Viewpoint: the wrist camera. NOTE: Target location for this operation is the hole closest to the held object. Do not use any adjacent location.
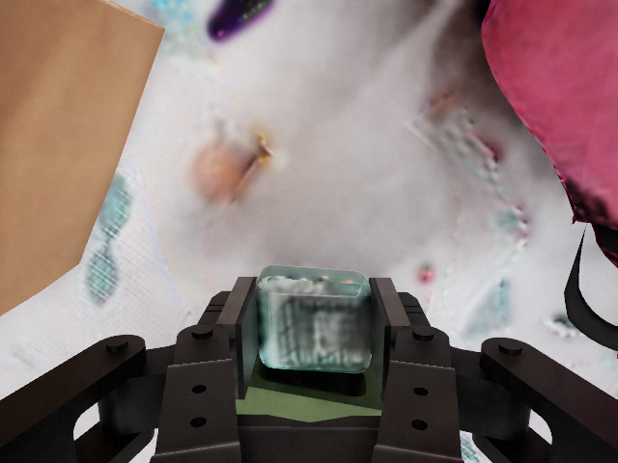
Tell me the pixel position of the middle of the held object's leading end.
(314, 362)

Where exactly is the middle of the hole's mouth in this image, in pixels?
(312, 373)

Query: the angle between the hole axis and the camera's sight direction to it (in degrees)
59

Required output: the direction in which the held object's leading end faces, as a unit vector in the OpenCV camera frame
[-0.06, 0.96, 0.26]

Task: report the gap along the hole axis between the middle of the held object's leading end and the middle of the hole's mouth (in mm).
6.8

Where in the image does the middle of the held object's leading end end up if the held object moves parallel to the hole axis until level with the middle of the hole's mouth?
(310, 380)

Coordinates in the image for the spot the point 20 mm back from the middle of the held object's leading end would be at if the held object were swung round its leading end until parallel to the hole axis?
(325, 307)

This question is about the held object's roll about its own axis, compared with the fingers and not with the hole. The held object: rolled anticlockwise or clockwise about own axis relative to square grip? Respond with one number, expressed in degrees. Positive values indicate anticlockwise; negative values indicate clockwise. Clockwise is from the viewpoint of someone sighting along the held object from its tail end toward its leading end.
0

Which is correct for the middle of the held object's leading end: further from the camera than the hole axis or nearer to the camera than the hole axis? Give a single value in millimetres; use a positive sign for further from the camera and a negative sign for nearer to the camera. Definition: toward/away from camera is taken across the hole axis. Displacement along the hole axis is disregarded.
-4.3

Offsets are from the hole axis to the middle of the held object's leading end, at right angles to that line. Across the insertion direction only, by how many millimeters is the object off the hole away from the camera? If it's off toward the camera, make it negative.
-4.3 mm

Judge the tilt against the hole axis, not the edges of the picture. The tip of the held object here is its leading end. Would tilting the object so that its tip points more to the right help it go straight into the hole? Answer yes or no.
no
